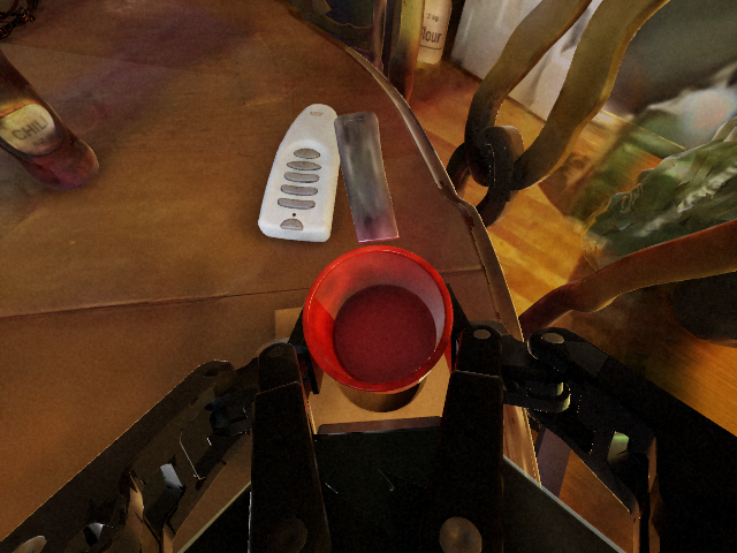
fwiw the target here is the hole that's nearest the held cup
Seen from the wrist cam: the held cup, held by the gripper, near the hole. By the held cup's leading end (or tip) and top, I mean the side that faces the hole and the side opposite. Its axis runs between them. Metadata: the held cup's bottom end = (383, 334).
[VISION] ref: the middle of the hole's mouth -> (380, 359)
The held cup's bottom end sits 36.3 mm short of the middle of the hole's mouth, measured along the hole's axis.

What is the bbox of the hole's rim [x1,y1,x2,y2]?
[332, 314, 428, 412]
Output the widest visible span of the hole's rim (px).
99
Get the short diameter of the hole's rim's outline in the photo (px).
96
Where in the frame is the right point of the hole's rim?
(428, 360)
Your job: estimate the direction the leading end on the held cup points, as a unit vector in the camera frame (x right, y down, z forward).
[0.12, 0.39, 0.91]
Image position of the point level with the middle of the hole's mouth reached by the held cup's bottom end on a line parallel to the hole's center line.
(377, 353)
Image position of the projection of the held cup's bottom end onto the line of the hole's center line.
(386, 342)
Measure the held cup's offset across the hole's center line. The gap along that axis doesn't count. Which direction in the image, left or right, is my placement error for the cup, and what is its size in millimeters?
Left, 1.3 mm
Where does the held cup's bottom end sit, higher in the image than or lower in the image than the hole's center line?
Higher
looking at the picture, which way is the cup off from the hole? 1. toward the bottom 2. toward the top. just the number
2
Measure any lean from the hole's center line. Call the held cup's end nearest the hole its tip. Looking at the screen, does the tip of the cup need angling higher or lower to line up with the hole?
Lower
